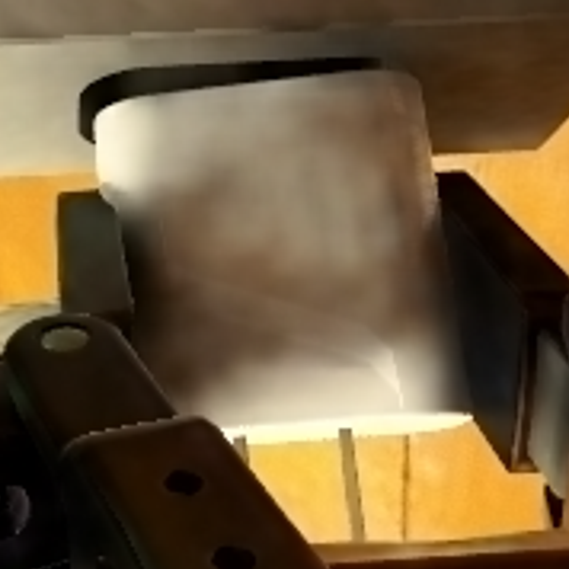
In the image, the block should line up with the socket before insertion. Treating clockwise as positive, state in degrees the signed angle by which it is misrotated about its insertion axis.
-10°
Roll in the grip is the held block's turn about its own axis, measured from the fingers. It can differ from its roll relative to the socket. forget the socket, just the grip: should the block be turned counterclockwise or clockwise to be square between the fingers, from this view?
clockwise
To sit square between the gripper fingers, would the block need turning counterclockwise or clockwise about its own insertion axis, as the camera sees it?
Clockwise
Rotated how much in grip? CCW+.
+11°
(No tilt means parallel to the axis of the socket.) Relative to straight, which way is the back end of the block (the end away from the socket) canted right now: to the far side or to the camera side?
Far side
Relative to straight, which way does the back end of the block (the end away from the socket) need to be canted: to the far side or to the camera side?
Camera side
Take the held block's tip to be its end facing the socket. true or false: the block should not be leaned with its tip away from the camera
false
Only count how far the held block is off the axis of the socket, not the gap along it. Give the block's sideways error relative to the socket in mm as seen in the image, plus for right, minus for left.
+2.1 mm
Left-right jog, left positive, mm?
2.1 mm
